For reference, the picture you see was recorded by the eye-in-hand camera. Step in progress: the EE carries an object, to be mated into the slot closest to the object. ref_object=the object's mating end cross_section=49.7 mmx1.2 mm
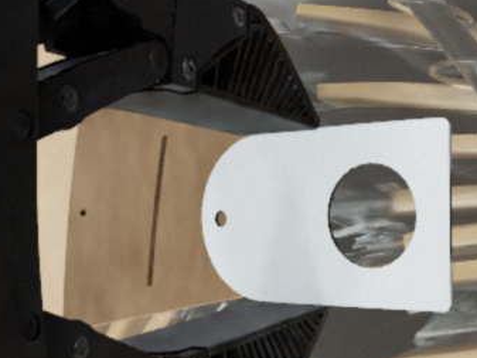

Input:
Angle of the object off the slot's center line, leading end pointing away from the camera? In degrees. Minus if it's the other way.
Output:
8

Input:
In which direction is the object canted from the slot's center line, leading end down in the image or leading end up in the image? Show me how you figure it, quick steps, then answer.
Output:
Leading end at (203, 219)
50 mm back along its center line: (327, 216)
If it were straight, that would be at (336, 243)
The difference has a component of 25.0 px up in the image
At about 3.53 px/mm, that's 25.0 / 3.53 = 7.1 mm
Its back end leans asin(7.1 / 50) = 8° that way, so its leading end points down in the image
So: Down

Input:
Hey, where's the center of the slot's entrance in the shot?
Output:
(155, 211)

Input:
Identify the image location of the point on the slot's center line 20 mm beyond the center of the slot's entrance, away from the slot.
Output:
(199, 219)

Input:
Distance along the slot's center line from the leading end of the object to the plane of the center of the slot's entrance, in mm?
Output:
21.7 mm

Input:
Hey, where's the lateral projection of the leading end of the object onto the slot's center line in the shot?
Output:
(203, 220)

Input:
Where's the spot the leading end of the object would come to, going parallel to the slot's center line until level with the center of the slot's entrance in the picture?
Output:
(155, 210)
